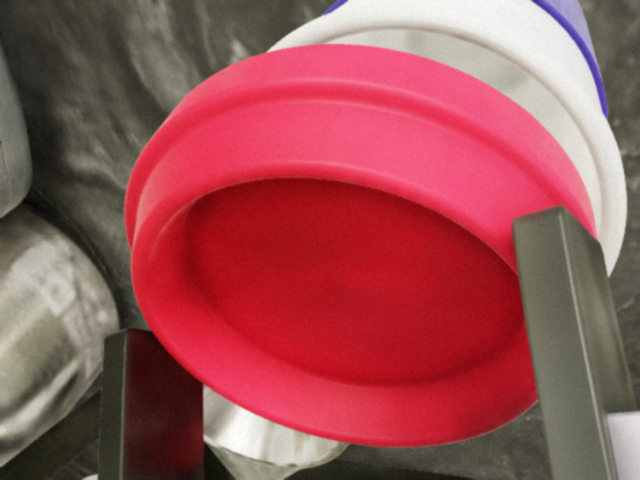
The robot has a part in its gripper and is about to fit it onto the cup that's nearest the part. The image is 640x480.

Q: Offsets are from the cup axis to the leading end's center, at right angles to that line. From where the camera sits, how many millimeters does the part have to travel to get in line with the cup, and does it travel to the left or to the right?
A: 5.9 mm, to the right
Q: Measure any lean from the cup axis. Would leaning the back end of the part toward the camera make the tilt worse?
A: No
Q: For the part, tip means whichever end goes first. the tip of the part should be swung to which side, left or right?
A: right
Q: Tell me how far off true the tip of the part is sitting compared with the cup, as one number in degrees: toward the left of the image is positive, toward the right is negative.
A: 7°
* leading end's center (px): (358, 246)
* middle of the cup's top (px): (400, 219)
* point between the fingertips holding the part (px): (317, 240)
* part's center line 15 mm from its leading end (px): (343, 301)
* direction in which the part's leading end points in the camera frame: [0.23, -0.69, 0.69]
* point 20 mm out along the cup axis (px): (378, 273)
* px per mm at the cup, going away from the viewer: 3.8
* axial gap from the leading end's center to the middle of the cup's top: 1.28 cm
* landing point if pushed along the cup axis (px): (373, 214)
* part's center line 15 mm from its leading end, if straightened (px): (337, 290)
